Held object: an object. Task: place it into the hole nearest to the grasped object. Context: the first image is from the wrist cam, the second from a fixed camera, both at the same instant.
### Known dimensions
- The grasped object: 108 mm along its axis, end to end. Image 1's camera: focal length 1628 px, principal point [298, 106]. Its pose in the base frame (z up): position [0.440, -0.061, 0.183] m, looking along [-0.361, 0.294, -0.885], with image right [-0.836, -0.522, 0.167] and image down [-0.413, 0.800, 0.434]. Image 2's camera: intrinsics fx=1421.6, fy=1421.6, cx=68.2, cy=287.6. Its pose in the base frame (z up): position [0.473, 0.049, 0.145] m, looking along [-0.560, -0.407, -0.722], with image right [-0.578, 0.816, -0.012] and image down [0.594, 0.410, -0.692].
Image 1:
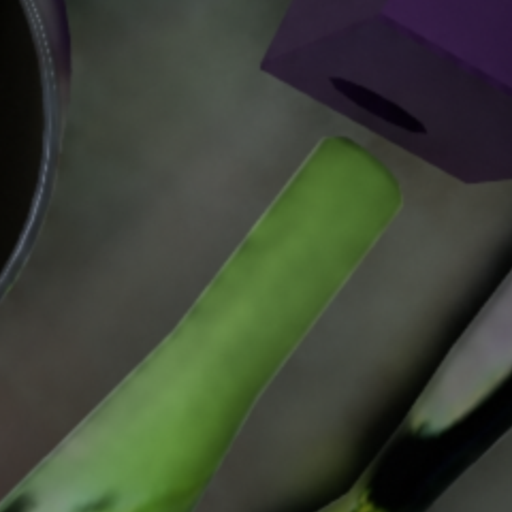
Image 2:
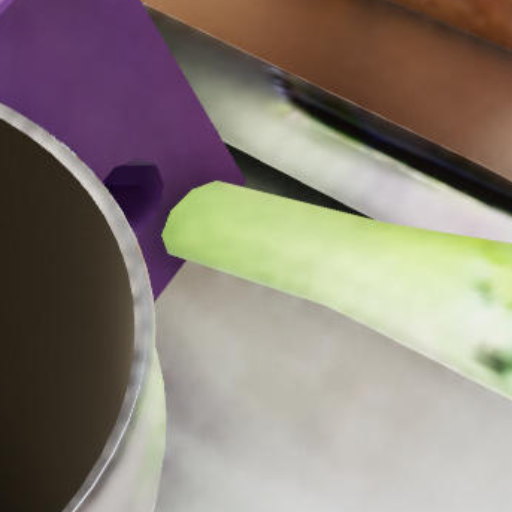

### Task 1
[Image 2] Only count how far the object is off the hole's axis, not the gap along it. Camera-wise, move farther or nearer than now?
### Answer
Nearer
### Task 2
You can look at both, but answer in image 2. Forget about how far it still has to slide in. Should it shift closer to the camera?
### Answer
Yes
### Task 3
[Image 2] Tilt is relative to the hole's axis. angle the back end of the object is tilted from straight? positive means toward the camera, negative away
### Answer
+7°
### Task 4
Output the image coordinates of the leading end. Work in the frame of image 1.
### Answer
[374, 157]
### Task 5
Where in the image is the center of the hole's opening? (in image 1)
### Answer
[378, 105]
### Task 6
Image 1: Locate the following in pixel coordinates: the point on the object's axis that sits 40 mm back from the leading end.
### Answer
[143, 459]
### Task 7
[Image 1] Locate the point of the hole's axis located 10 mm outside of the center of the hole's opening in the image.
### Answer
[337, 190]
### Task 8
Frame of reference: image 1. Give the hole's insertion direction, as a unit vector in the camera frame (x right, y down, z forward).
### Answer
[0.43, -0.88, 0.21]
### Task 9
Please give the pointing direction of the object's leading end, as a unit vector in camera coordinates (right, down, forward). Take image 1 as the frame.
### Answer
[0.60, -0.77, 0.21]
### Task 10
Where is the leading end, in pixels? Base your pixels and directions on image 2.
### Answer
[191, 216]
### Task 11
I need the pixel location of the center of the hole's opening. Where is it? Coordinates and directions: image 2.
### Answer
[127, 200]
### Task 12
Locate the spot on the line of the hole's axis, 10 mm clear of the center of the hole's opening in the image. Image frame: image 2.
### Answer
[190, 201]
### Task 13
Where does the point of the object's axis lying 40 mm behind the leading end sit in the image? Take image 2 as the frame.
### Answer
[457, 294]
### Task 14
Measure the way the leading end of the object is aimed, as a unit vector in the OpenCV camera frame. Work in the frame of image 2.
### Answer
[-0.55, -0.22, 0.80]
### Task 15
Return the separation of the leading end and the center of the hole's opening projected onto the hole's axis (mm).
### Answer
3.8 mm
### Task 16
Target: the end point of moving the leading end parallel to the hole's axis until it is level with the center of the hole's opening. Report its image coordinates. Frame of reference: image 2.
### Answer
[167, 215]
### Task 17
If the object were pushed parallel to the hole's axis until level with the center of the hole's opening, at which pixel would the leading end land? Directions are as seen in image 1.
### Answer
[389, 126]
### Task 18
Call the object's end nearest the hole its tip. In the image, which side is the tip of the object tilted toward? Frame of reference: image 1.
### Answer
Right
